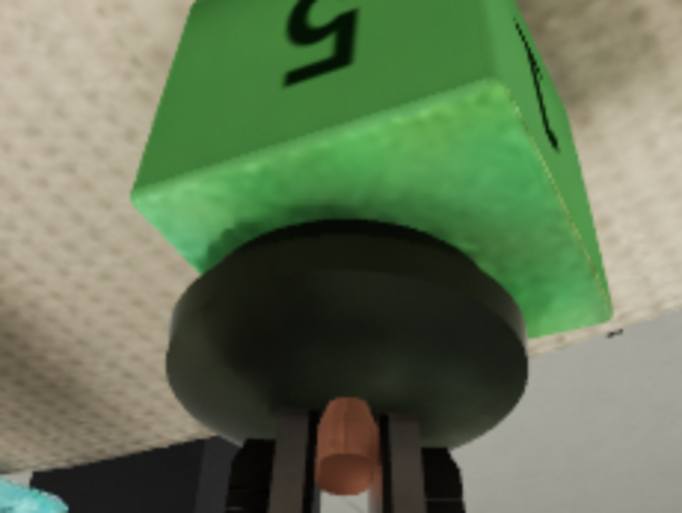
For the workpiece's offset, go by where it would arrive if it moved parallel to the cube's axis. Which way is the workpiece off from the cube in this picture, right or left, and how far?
Left, 7.3 mm

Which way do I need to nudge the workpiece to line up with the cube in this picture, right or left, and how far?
Right, 7.3 mm

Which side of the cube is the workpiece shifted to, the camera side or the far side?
The far side, 12.9 mm.
